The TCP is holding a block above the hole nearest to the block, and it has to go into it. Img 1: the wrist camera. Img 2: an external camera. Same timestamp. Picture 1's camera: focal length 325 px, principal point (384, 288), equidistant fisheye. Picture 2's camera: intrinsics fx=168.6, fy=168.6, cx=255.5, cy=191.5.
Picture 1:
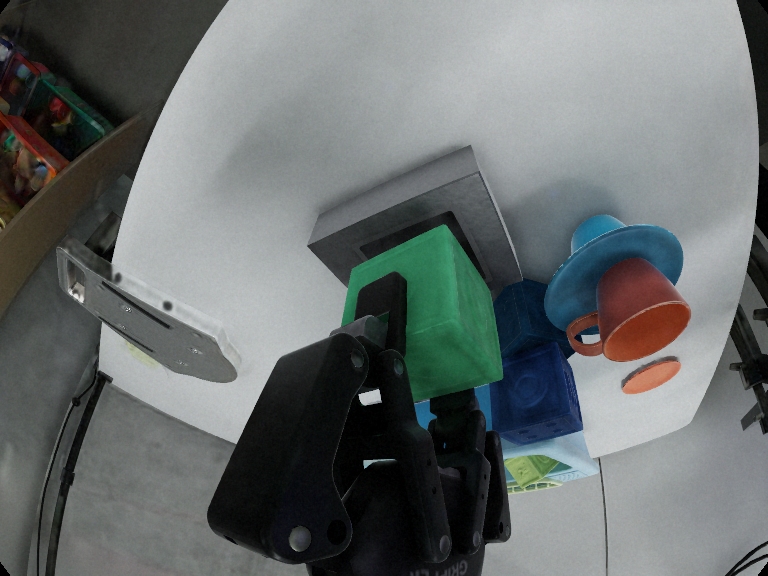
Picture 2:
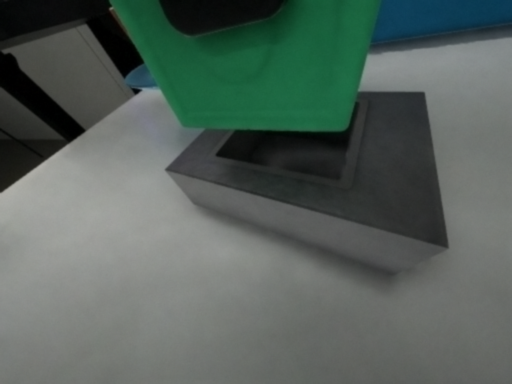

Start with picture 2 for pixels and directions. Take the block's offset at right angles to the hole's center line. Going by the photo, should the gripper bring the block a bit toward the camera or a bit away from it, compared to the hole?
A bit away from the camera, 6.8 mm.
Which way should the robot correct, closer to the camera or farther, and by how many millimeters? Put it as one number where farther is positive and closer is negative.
+6.8 mm
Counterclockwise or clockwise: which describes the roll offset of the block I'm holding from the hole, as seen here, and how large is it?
Counterclockwise, 4°.
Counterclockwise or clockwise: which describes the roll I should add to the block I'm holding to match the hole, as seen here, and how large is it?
Clockwise, 4°.
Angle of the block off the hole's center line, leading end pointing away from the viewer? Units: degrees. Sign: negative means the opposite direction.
-1
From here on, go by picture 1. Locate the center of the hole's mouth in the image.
(425, 263)
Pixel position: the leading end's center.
(423, 279)
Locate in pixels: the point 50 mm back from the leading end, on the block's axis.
(425, 365)
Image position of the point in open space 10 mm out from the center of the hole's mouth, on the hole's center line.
(425, 276)
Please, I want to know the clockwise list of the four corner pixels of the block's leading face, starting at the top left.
(350, 267), (445, 221), (490, 290), (407, 321)
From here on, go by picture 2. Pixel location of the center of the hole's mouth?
(289, 127)
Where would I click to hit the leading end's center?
(274, 91)
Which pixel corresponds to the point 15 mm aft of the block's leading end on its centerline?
(268, 41)
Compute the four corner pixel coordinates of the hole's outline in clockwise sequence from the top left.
(261, 99), (360, 101), (342, 181), (213, 155)
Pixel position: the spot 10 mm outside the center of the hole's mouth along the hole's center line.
(289, 108)
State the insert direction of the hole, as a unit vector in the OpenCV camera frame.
[0.18, 0.61, 0.78]
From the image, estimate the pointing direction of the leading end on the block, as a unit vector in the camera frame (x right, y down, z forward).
[0.20, 0.62, 0.76]
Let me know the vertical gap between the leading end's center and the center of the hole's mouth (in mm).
20.6 mm
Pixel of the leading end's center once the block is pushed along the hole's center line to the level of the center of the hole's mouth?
(278, 137)
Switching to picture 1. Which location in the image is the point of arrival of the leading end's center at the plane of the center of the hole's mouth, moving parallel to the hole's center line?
(423, 252)
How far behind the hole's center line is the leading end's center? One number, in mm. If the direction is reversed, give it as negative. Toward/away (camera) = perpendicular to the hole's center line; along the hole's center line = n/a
-8.9
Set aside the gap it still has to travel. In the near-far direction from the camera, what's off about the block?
It's too near the camera.
